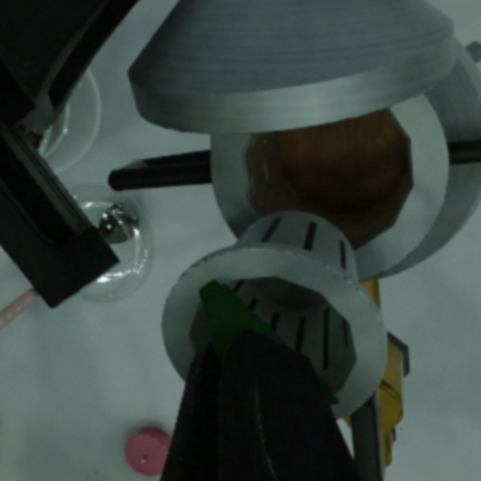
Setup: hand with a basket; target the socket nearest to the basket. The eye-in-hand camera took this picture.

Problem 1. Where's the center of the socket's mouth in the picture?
(326, 169)
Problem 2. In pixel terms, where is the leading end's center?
(295, 262)
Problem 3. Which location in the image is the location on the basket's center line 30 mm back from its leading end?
(277, 328)
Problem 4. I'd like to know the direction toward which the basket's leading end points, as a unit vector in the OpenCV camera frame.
[0.15, -0.48, 0.86]
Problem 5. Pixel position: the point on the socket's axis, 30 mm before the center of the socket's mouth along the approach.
(310, 186)
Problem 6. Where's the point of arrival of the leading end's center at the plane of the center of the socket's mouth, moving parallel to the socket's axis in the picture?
(298, 258)
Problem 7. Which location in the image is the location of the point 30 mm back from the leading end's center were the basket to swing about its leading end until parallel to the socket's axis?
(274, 297)
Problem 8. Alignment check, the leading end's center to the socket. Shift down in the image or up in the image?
up
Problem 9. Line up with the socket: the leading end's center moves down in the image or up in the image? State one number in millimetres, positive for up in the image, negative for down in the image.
+26.4
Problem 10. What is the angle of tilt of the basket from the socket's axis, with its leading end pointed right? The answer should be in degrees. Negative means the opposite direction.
-0.4
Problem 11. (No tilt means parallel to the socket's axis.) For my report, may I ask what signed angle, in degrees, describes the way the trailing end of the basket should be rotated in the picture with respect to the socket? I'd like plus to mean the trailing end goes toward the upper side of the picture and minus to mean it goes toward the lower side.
+16.3°
